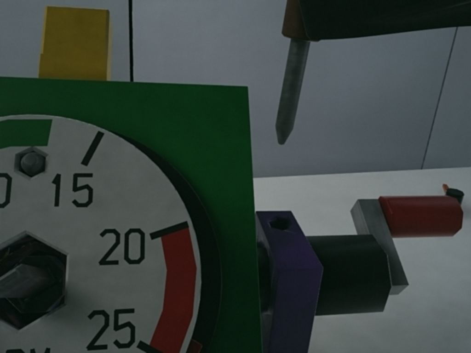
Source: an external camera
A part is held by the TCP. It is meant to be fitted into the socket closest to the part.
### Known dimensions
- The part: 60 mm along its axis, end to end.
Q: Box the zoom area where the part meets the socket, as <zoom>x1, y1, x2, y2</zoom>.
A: <zoom>150, 10, 400, 260</zoom>
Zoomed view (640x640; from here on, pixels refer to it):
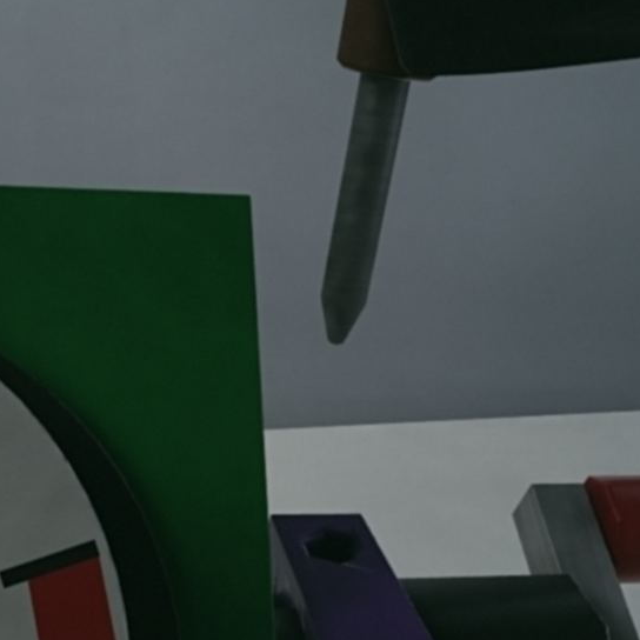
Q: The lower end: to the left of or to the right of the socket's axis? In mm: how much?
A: left, 3 mm
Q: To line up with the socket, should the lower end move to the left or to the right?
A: right
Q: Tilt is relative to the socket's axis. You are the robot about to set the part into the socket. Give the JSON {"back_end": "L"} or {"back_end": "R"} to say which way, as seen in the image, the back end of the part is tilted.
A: {"back_end": "R"}
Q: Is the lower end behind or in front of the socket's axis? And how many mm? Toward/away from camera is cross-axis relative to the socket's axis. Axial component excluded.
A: 0 mm
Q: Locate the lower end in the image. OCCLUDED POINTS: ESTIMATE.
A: (335, 342)
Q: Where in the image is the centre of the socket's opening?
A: (331, 544)
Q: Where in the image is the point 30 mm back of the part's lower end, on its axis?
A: (379, 107)
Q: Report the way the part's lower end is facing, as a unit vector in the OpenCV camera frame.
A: [-0.13, 0.90, 0.41]
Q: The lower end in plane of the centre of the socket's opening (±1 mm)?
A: no
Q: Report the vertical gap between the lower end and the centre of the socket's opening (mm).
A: 29 mm
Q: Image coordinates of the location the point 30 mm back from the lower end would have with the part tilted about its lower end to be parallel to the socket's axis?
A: (363, 105)
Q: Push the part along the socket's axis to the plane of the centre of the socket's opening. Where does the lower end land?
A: (311, 541)
